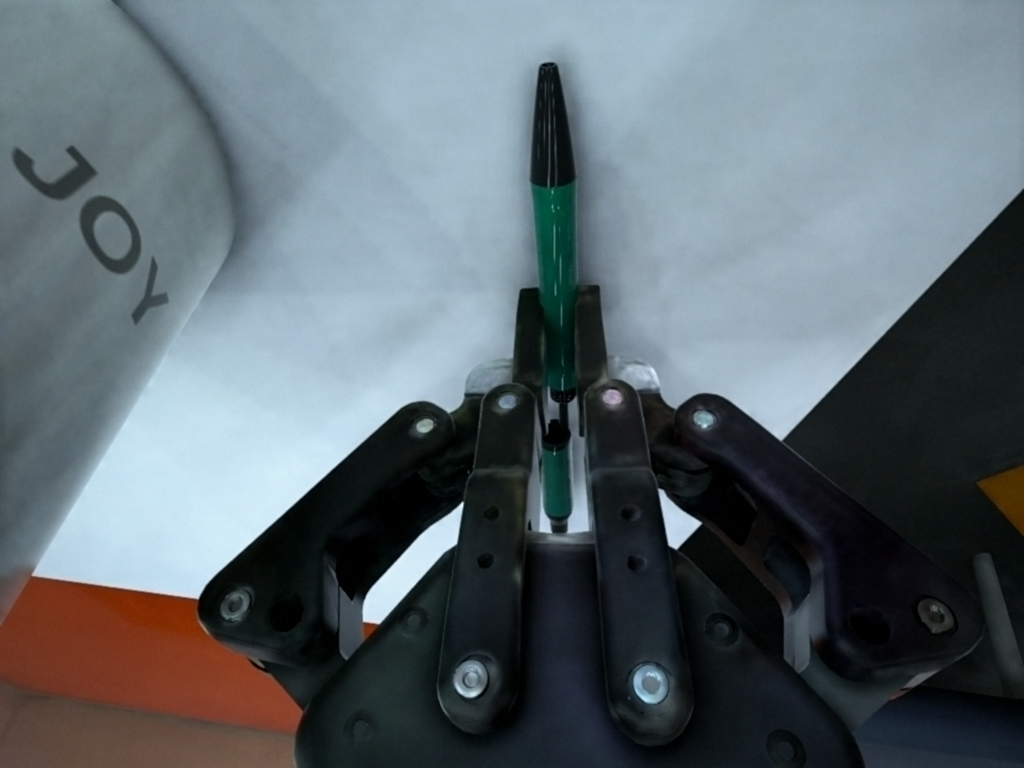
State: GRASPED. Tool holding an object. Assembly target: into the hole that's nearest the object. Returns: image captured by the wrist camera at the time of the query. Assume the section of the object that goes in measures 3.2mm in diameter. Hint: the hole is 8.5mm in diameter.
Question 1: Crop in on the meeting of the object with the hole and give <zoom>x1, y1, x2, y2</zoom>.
<zoom>520, 340, 630, 450</zoom>
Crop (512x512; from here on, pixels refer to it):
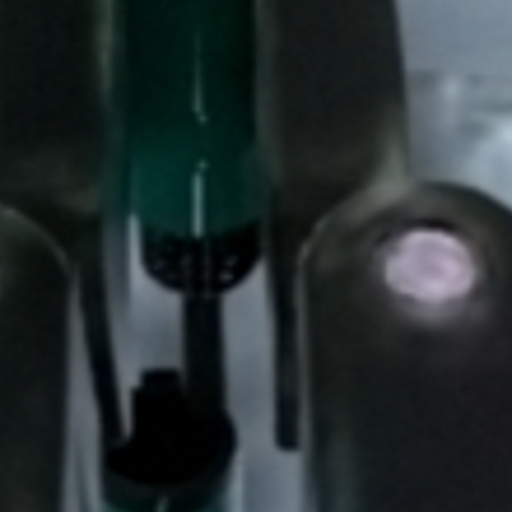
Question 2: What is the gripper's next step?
Swing the object's rear end 3.9 degrees away from the camera, pivoting on its leading end. Shift the object 4 mm left and 3 mm toward the camera. Then guide it straight in.
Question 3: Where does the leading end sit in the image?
[206, 400]
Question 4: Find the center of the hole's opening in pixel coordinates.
[158, 439]
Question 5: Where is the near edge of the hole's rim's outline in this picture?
[160, 485]
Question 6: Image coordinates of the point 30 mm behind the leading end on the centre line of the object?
[192, 95]
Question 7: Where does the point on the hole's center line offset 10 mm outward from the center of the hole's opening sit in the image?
[153, 339]
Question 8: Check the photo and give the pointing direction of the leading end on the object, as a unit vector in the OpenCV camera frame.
[0.10, 0.70, 0.71]
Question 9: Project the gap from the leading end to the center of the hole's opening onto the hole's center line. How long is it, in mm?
1 mm
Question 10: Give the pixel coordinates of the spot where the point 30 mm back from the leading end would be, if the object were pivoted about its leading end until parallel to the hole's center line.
[194, 74]
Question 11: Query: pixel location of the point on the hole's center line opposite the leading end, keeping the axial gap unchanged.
[158, 433]
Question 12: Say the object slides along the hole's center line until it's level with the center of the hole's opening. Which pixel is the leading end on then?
[206, 406]
